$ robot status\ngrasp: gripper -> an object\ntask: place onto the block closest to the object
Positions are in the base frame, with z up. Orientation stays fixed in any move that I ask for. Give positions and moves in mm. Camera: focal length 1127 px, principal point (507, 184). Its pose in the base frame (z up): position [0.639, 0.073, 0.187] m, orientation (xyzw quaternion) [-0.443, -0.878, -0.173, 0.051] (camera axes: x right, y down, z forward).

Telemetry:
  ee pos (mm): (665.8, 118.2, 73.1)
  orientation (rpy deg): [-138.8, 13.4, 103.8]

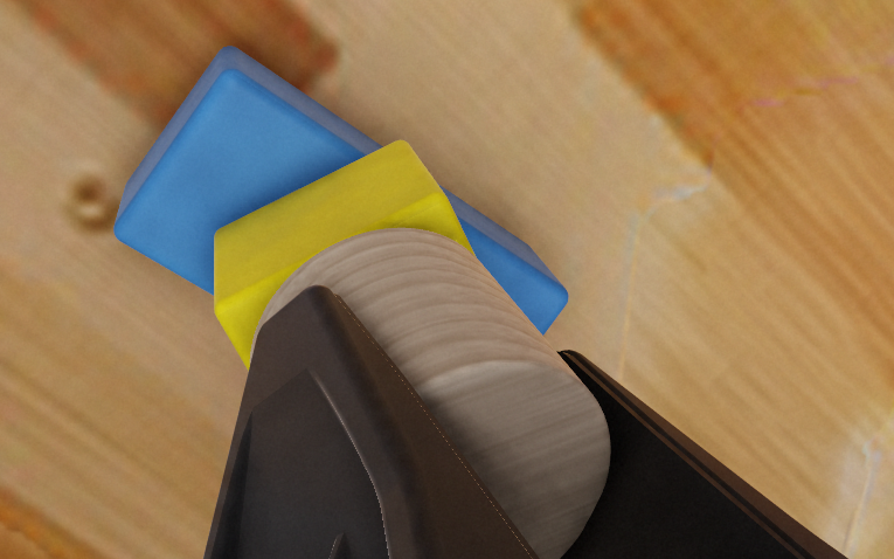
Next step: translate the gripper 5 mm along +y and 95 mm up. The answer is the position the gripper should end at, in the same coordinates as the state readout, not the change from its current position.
(665.8, 123.2, 168.1)
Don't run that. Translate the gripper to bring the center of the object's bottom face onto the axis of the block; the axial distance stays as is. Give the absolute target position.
(668.4, 122.4, 73.1)
